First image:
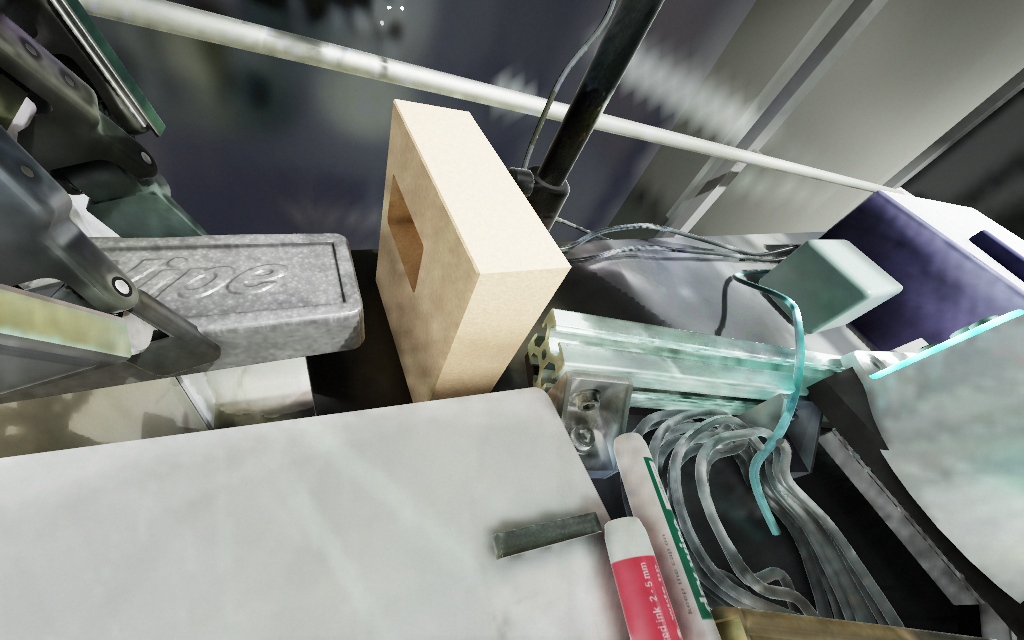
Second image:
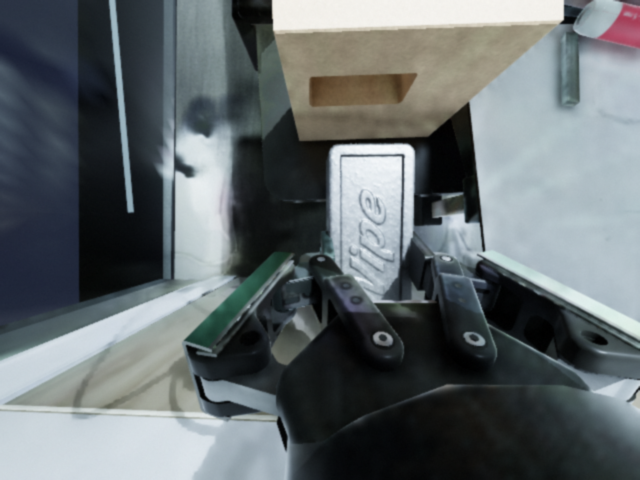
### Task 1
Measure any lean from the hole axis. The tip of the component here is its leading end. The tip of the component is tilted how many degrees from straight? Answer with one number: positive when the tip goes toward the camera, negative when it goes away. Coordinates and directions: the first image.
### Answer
+2°
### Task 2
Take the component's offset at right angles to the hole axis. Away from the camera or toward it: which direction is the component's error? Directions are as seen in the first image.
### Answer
Away from the camera.
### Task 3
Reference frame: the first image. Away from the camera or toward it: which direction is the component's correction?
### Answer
Toward the camera.
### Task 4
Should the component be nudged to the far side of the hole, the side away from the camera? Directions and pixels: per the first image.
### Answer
No
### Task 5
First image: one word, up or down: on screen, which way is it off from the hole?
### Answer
down
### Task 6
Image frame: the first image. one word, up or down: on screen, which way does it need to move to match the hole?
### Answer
up
